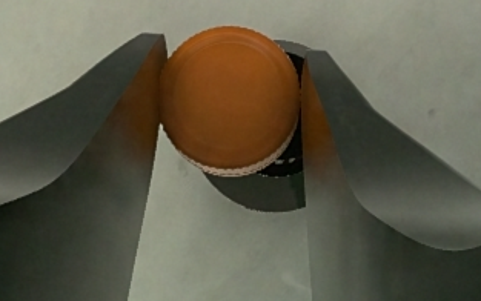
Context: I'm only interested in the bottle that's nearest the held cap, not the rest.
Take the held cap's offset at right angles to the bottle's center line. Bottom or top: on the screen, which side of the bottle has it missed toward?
bottom
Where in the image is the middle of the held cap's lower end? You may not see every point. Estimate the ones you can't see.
[231, 106]
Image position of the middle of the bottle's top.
[278, 104]
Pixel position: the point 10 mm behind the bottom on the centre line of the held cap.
[229, 99]
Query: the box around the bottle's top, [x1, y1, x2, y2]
[224, 51, 333, 160]
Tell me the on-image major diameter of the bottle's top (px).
111
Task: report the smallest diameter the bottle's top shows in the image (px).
108
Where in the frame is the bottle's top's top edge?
[278, 50]
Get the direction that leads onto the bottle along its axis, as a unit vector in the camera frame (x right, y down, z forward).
[0.00, 0.30, 0.95]
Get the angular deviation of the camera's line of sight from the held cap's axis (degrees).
8
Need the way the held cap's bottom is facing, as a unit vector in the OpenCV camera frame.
[0.01, 0.30, 0.95]
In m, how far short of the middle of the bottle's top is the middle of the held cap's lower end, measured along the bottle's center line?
Hard to tell when looking along the axis: probably 0.0000 to 0.0080 m. A look from the side would help.
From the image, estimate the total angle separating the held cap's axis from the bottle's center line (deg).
0
